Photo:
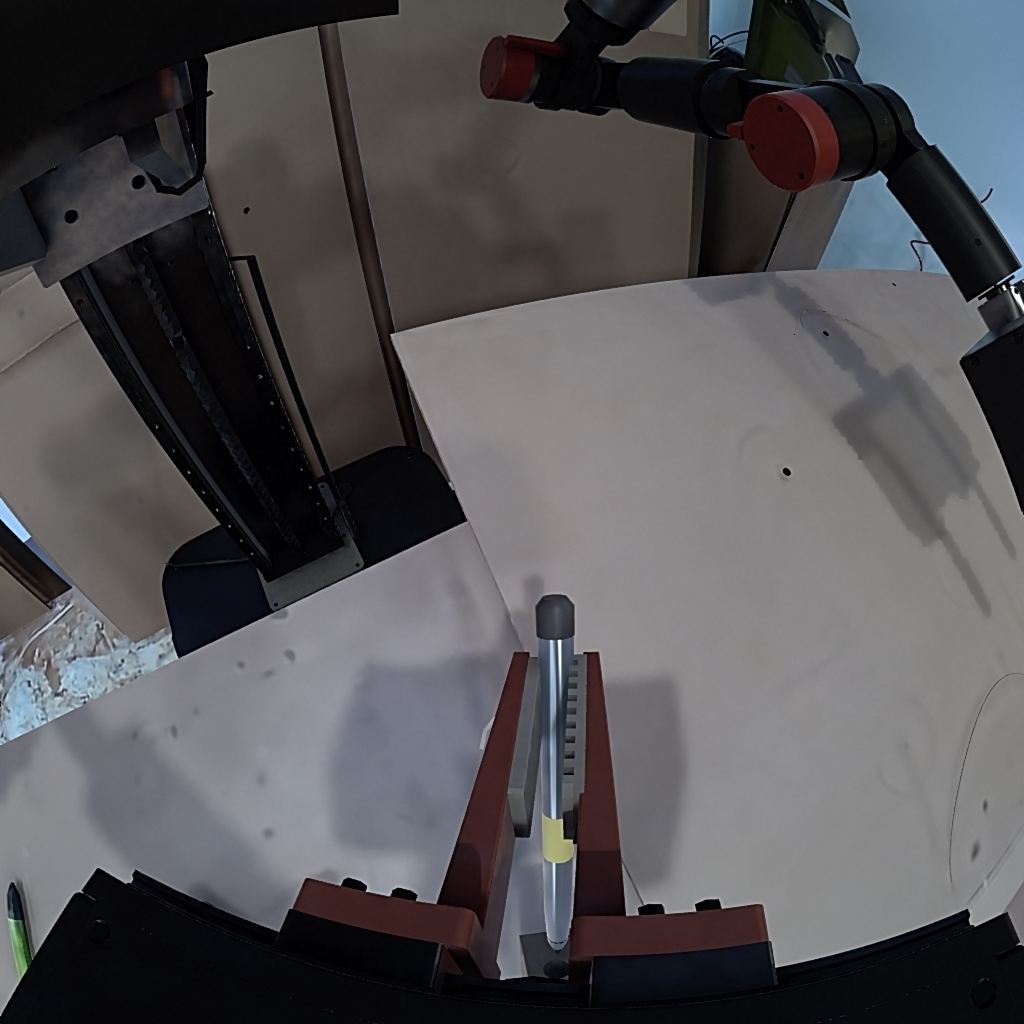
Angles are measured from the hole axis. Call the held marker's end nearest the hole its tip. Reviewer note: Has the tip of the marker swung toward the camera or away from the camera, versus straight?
The tip has swung 5° away from the camera.

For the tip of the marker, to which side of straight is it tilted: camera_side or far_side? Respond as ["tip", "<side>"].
["tip", "far_side"]

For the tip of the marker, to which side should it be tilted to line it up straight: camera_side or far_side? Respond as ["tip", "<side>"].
["tip", "camera_side"]
